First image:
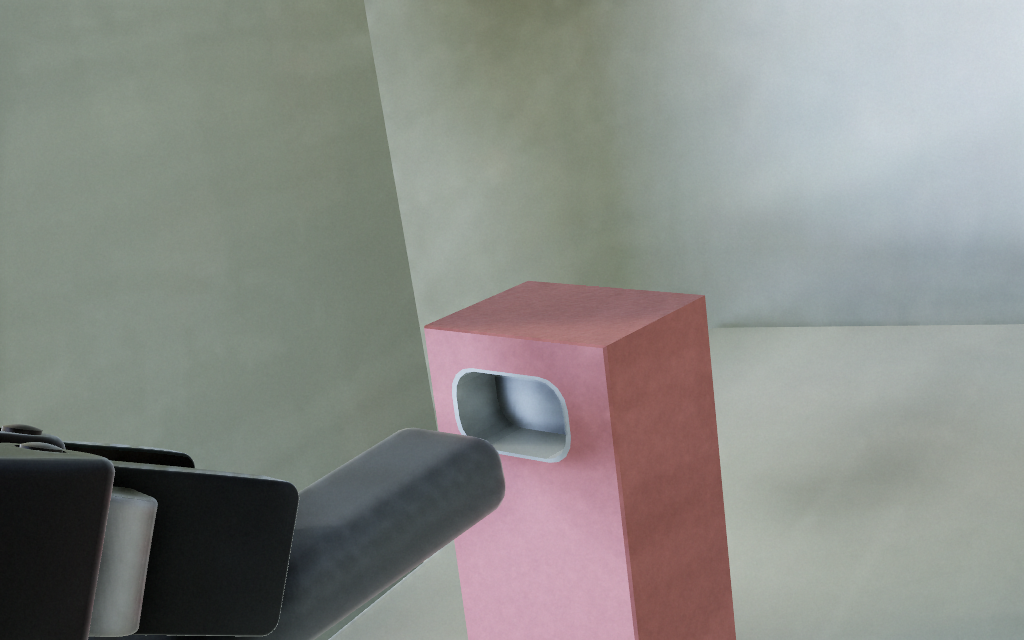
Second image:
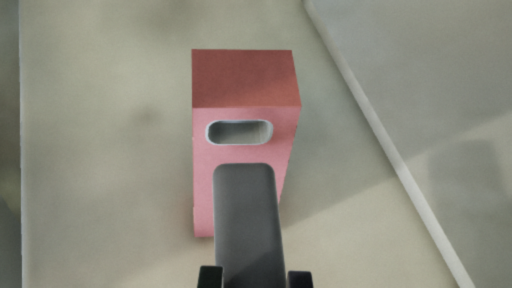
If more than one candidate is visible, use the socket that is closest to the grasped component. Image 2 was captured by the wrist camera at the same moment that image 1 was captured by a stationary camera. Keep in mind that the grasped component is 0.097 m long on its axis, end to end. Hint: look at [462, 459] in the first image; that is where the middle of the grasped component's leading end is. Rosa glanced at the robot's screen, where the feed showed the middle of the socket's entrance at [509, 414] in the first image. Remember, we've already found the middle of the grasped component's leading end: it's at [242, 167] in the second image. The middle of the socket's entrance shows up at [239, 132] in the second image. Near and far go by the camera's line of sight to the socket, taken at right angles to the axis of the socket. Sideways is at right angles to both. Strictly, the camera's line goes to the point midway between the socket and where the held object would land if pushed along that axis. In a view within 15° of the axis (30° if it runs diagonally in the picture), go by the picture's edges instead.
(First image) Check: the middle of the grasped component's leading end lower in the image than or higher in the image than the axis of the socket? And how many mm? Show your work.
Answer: Leading end at [462, 459], socket at [509, 414]
Gap along the axis ≈ 14.7 mm
Pushed straight in, it lands at [514, 431]
Its miss has a component of 16.4 px down in the image
Scale that way ≈ 5.53 px/mm
Offset = 16.4 / 5.53 = 3.0 mm
=> lower, 3.0 mm
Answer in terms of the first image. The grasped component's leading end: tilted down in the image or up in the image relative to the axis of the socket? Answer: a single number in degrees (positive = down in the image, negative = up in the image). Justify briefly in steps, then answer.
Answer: Leading end at [462, 459]
30 mm back along its center line: [343, 537]
If it were straight, that would be at [341, 525]
The difference has a component of 12.4 px down in the image
At about 6.25 px/mm, that's 12.4 / 6.25 = 2.0 mm
Its tail end leans asin(2.0 / 30) = 4° that way, so its leading end points up in the image
=> -4
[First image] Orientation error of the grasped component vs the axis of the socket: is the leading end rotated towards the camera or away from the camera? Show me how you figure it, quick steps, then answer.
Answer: If it were straight, the grasped component would be seen about 47° from end-on
It's seen about 49° from end-on
Its tail end leans 49 - 47 = 2° away from the camera, so its leading end points towards the camera
=> towards
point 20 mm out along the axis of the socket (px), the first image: [437, 453]
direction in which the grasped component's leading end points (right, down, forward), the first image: [0.61, -0.36, 0.71]
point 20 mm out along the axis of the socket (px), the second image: [242, 174]
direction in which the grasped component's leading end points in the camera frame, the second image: [-0.08, -0.84, 0.54]
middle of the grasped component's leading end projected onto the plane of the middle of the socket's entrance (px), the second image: [240, 137]
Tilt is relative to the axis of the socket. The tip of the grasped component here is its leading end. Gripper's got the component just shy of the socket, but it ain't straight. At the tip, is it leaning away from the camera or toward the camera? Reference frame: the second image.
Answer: Toward
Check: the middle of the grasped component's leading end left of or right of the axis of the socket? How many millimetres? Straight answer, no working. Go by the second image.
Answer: right, 0.2 mm
